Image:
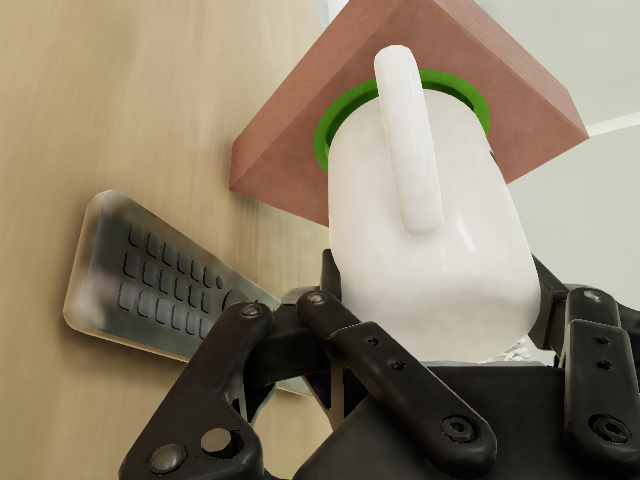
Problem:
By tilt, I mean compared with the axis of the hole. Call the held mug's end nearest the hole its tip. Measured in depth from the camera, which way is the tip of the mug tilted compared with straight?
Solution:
Away from the camera
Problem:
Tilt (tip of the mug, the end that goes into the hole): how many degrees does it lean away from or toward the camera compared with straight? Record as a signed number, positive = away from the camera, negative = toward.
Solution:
11°
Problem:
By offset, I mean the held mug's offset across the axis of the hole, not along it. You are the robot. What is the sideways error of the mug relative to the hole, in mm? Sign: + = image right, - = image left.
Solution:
+1.0 mm
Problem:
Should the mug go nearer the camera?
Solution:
No
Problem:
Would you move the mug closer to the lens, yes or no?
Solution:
No
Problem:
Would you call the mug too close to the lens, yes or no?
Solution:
Yes
